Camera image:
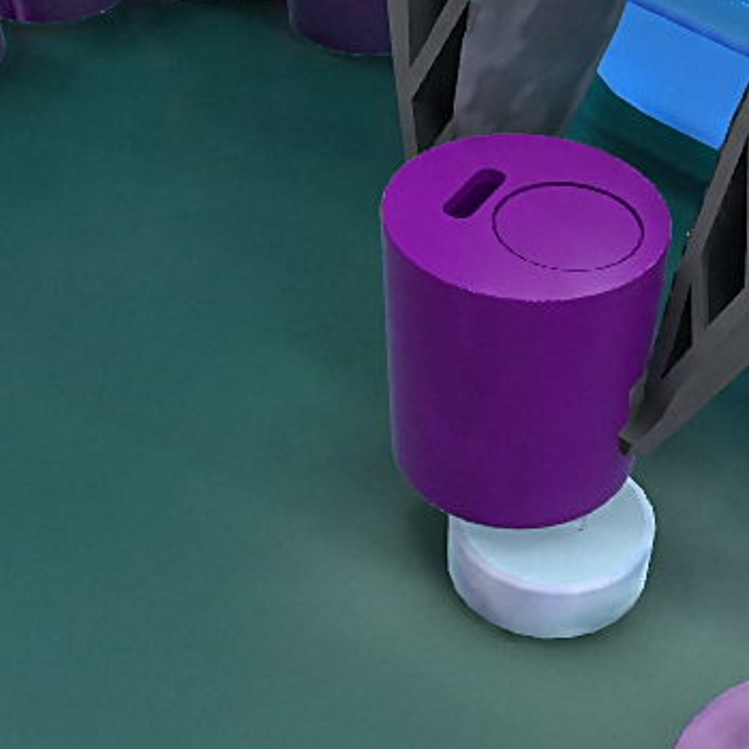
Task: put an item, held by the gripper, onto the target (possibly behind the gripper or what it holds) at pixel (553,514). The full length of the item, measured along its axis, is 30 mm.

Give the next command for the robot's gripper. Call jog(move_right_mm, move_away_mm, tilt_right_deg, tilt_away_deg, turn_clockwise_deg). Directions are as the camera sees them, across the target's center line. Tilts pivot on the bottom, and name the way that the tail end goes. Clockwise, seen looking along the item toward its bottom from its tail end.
jog(5.0, -7.8, 1, 1, 0)
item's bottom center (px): (514, 441)
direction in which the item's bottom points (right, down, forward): [-0.10, 0.65, 0.75]
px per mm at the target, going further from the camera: 6.5
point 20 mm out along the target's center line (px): (569, 373)
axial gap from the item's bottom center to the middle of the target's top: 3 mm
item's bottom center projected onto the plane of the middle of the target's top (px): (513, 461)
